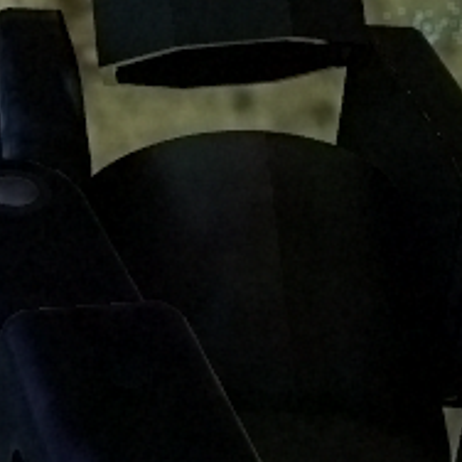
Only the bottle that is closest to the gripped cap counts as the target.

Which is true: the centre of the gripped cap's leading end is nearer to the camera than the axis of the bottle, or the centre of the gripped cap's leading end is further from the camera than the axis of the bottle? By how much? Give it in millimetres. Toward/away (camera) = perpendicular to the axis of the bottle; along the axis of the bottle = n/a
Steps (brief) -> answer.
Leading end at [230, 230], bottle at [229, 66]
Gap along the axis ≈ 15.6 mm
Pushed straight on, it lands at [212, 68]
Its miss has a component of 0.8 px further from the camera
Scale that way ≈ 1.77 px/mm
Offset = 0.8 / 1.77 = 0.5 mm
Answer: 0.5 mm further

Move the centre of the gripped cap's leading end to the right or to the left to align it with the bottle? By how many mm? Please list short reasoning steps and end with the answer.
Leading end at [230, 230], bottle at [229, 66]
Gap along the axis ≈ 15.6 mm
Pushed straight on, it lands at [212, 68]
Its miss has a component of 17.7 px to the left
Scale that way ≈ 10.5 px/mm
Offset = 17.7 / 10.5 = 1.7 mm
Answer: 1.7 mm right

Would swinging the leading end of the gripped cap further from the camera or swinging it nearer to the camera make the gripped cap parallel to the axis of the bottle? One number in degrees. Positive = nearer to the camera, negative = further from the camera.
29

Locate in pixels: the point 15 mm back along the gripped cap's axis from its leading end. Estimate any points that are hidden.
[245, 374]

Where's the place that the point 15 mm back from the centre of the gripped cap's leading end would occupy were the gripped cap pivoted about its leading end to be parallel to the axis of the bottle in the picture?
[247, 394]
